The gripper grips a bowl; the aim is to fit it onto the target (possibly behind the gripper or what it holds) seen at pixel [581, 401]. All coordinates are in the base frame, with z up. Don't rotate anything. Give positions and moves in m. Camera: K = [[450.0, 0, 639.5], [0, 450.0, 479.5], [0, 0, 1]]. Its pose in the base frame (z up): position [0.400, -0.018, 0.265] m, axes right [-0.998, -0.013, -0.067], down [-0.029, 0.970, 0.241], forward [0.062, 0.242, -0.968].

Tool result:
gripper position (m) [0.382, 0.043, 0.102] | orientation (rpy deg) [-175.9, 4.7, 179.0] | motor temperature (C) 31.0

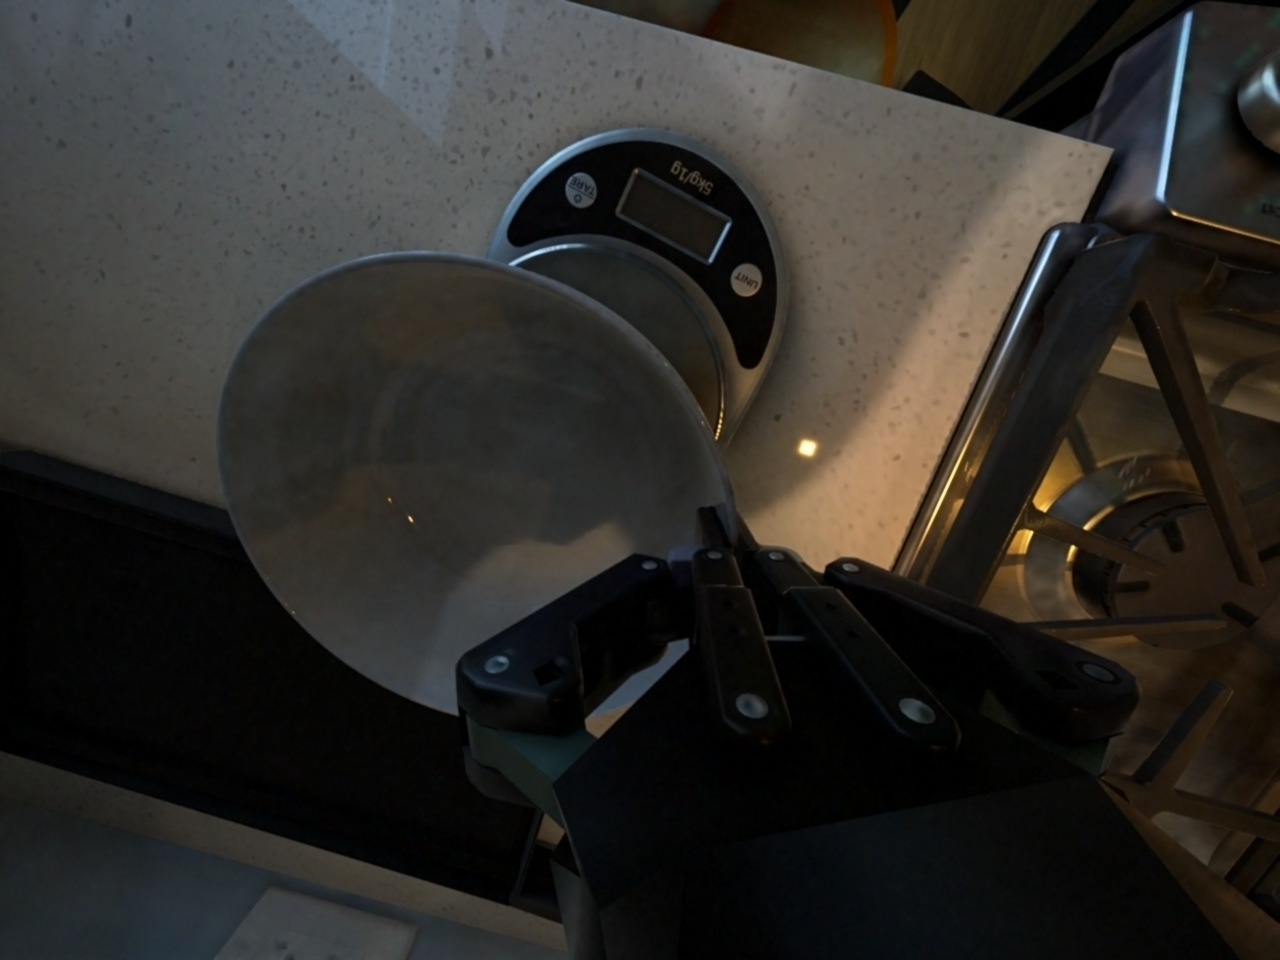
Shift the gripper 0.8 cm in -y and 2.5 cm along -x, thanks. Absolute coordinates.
[0.357, 0.035, 0.102]

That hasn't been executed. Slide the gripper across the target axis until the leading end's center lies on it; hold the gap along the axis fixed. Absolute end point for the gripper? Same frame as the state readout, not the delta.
[0.363, 0.013, 0.102]
